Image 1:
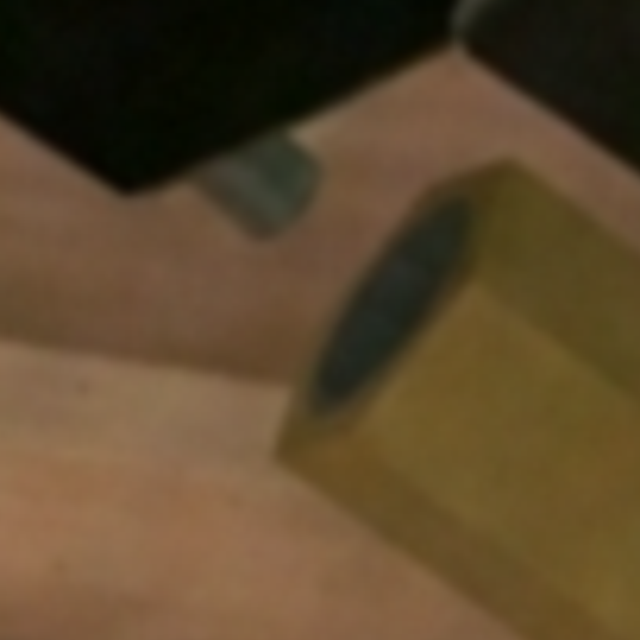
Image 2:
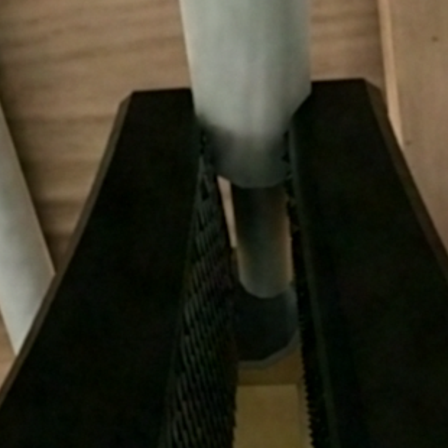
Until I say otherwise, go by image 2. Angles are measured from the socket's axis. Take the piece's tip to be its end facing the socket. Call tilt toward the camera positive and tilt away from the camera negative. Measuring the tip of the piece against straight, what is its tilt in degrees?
-6°

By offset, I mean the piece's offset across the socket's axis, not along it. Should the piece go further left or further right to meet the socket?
left
